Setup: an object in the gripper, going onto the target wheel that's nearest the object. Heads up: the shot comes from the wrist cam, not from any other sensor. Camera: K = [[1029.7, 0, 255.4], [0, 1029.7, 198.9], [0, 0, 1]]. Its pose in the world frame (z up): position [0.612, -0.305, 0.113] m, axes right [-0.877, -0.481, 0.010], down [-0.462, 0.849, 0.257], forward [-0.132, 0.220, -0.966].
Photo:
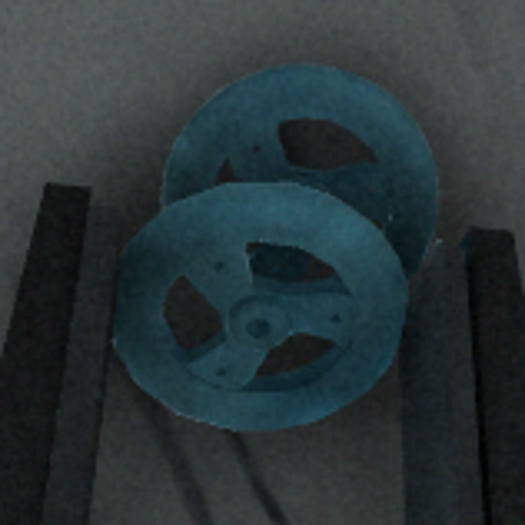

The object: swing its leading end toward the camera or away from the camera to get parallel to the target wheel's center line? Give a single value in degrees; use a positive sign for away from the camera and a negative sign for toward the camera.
17

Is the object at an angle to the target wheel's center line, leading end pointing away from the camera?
No

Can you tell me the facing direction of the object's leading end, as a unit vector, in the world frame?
[0.16, -0.25, -0.95]

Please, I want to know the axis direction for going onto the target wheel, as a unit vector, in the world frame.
[0.00, 0.00, -1.00]

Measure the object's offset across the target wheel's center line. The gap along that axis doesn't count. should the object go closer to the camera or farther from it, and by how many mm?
closer to the camera, 7.2 mm

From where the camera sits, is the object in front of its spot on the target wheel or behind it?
behind

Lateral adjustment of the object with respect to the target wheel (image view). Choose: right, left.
Right

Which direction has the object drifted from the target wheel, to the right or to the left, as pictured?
It has drifted to the left.
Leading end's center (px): (257, 298)
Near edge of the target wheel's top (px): (288, 71)
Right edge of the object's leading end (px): (402, 284)
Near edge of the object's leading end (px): (240, 174)
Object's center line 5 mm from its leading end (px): (258, 329)
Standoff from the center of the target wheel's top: 6.6 mm
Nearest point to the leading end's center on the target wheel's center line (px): (306, 226)
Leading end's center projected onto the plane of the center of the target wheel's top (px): (256, 277)
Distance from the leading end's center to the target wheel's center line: 9.2 mm
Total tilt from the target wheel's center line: 17 deg
